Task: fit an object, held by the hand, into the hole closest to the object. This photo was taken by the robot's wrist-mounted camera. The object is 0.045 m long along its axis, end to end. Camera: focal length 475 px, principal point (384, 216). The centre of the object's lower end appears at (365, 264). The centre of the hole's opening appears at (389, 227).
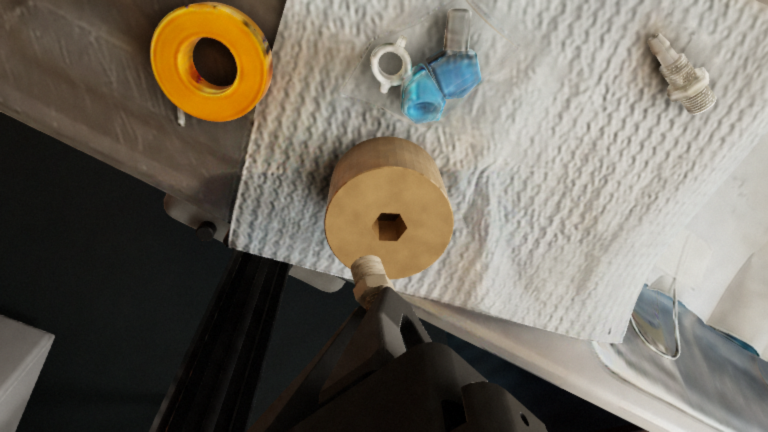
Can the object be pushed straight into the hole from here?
No. Tilt the object's rear end 14 deg left and 17 deg to the near side, pivoting on its leading end. Shift the object 11.2 mm right and 1.6 mm to the far side. Then push it straight in.
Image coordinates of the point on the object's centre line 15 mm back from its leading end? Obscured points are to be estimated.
(375, 293)
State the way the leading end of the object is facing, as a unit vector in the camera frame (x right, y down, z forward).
[-0.28, -0.68, 0.68]
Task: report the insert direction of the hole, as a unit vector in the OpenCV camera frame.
[-0.03, -0.47, 0.88]
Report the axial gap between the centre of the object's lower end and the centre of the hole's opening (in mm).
33.9 mm
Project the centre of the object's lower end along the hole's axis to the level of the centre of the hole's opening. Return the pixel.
(365, 225)
